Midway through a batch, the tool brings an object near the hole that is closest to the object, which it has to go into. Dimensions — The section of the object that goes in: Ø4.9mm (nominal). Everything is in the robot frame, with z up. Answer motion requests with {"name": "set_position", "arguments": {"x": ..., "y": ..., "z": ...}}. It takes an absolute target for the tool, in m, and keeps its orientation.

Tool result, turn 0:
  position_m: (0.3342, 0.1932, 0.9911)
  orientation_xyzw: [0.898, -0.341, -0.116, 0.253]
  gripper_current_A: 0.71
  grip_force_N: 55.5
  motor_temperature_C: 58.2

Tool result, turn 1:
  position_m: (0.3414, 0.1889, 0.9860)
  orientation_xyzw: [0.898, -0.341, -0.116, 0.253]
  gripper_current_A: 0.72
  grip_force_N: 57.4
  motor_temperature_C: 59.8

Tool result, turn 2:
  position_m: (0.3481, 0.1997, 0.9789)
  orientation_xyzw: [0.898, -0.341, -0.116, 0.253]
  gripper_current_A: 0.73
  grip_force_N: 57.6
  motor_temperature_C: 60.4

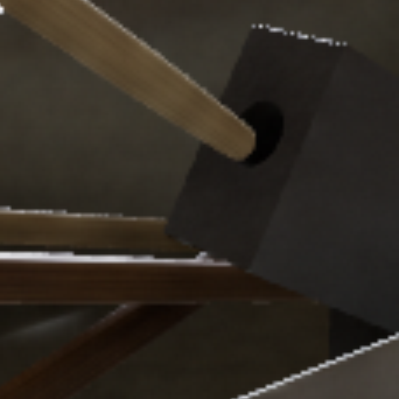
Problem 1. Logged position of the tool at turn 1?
(0.3414, 0.1889, 0.9860)
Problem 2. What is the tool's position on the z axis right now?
0.9789 m
